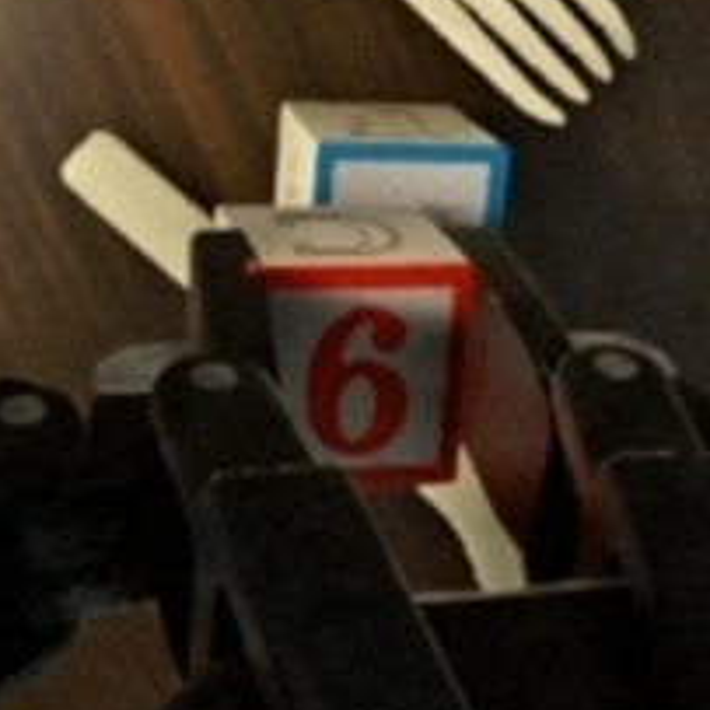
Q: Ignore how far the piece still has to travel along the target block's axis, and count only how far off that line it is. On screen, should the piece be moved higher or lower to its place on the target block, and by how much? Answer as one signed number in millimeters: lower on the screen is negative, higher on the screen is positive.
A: +8.9 mm

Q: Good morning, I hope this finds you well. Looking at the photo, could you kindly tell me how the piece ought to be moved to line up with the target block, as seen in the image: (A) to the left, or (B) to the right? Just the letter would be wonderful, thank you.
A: B

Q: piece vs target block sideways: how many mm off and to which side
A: 13.6 mm, left
